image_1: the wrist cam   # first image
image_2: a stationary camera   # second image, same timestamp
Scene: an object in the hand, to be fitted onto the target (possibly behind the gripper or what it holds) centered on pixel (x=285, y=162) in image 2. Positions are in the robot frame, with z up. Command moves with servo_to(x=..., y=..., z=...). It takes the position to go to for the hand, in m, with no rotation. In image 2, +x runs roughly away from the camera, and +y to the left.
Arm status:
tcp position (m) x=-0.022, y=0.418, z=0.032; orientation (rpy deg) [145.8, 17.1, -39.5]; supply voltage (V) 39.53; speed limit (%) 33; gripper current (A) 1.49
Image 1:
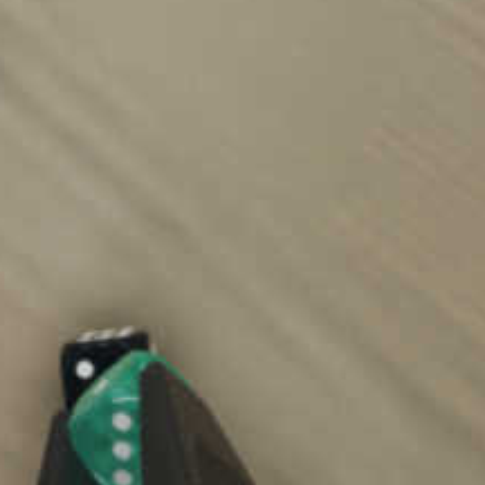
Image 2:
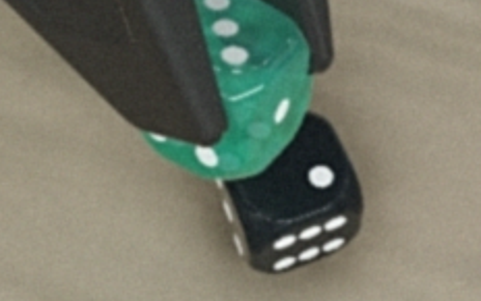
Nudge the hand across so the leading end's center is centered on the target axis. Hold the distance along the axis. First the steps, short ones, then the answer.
Now at x=-0.022, y=0.418, z=0.032
Move by x=0.003, y=-0.007, z=0.000
x: -0.022 + 0.003 = -0.019
y: 0.418 - 0.007 = 0.411
z: 0.032 + 0.000 = 0.032
Answer: servo_to(x=-0.019, y=0.411, z=0.032)

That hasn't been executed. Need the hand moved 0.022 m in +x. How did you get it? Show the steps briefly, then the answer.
Now at x=-0.022, y=0.418, z=0.032
Move by x=0.022, y=0.000, z=0.000
x: -0.022 + 0.022 = 0.000
y: 0.418 + 0.000 = 0.418
z: 0.032 + 0.000 = 0.032
Answer: servo_to(x=0.000, y=0.418, z=0.032)
